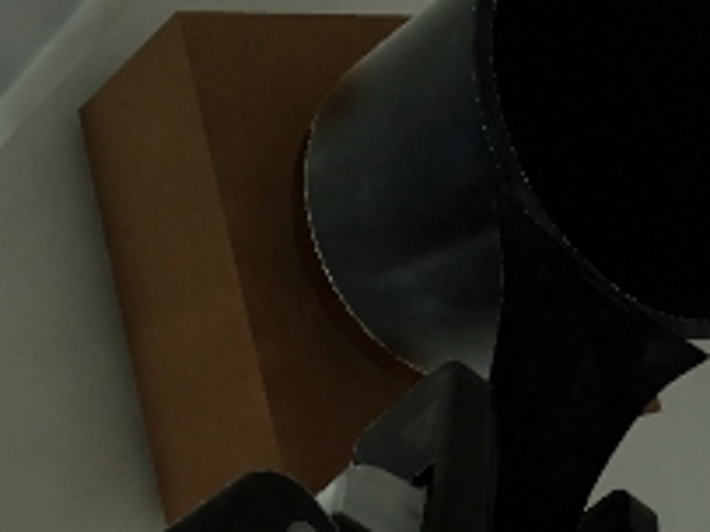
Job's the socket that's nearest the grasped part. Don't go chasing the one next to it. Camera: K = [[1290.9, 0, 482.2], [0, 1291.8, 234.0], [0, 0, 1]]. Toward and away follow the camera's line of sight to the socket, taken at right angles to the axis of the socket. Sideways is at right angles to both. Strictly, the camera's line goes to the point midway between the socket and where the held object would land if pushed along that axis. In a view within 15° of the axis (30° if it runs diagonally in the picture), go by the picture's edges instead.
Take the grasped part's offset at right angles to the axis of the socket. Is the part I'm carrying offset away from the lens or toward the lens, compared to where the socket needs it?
It's offset toward the lens.
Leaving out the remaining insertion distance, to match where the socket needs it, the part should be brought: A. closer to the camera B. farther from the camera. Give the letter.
B
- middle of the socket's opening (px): x=438, y=228
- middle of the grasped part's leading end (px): x=454, y=214
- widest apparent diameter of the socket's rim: 332 px
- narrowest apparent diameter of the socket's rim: 256 px
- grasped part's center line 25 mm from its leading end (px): x=532, y=175
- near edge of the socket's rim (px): x=314, y=292
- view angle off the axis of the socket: 40°
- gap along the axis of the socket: 25 mm
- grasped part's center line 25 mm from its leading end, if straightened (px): x=532, y=174
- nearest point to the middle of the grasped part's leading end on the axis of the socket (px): x=507, y=193
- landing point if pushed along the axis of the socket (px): x=385, y=249
